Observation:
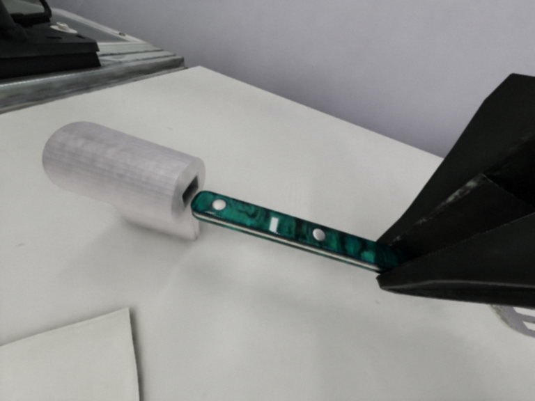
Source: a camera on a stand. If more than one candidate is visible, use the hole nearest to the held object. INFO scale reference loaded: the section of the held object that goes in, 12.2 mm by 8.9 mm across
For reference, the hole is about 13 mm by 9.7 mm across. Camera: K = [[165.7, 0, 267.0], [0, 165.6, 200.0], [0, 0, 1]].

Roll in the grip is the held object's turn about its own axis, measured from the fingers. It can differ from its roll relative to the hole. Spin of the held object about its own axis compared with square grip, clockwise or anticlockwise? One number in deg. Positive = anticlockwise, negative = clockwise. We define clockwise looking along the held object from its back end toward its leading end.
+5
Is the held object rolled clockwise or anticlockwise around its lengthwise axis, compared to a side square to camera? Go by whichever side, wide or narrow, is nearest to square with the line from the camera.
Clockwise
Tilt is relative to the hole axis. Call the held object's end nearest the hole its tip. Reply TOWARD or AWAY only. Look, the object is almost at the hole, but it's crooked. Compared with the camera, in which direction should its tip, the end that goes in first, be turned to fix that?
TOWARD
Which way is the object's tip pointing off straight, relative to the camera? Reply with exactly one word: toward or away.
away
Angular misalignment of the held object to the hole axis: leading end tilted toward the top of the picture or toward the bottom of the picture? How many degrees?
Down, 1°
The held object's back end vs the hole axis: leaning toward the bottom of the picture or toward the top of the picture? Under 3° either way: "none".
none
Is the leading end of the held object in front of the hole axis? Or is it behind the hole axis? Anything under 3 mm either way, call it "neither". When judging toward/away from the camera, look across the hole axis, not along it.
neither
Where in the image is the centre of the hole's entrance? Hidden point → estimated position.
[191, 191]
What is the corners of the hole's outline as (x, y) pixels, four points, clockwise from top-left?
[197, 174], [198, 188], [184, 208], [181, 195]
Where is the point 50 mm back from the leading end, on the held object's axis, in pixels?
[298, 234]
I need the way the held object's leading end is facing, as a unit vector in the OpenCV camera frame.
[-0.95, -0.29, -0.04]
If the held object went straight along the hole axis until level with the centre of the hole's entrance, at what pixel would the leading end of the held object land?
[188, 200]
